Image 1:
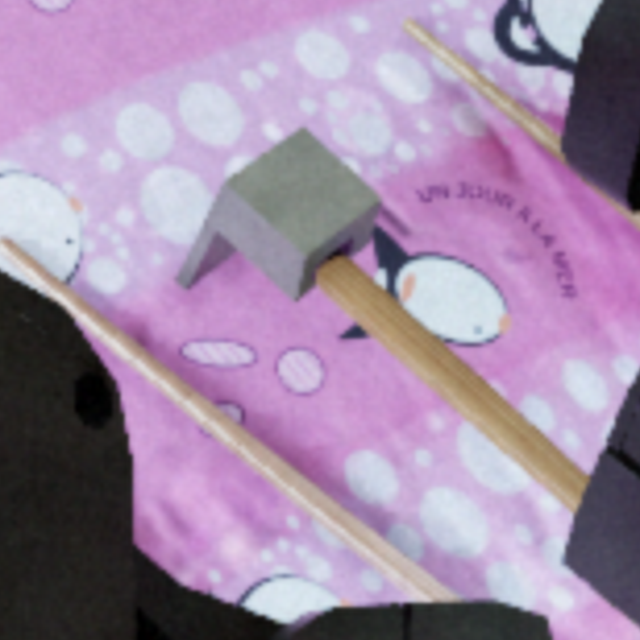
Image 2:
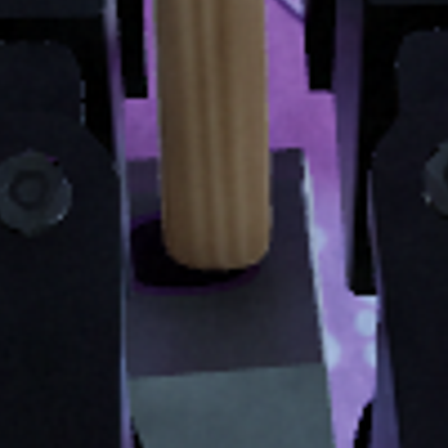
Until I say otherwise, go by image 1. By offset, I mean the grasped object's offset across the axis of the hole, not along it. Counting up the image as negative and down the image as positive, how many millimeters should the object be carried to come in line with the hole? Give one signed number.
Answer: -2.4 mm
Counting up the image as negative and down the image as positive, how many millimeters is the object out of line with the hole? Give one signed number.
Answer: +2.4 mm
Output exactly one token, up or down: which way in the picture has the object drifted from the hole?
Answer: down
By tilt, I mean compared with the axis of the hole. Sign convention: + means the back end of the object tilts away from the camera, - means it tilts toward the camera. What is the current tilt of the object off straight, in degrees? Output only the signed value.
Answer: -6.7
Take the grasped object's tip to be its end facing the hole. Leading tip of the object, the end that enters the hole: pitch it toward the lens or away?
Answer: Toward the lens
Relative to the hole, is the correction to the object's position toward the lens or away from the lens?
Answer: Away from the lens
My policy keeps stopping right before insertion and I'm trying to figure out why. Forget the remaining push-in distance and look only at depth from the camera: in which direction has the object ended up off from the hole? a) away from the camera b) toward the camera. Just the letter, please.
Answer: b
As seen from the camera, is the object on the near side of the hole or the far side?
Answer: near
